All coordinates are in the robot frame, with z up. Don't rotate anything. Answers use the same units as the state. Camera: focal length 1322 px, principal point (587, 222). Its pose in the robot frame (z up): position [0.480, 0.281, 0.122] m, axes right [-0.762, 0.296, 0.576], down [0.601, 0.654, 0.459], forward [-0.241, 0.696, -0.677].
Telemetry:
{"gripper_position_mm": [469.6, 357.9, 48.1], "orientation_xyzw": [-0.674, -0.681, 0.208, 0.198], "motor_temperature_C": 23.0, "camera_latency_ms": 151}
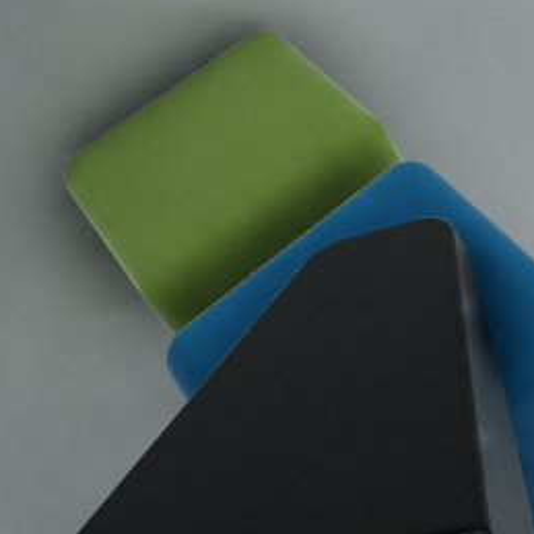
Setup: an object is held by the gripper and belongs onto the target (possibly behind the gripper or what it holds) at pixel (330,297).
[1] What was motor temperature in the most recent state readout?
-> 23.0 C

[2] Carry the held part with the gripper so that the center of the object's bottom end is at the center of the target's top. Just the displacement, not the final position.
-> [-1.1, 5.4, -11.2]
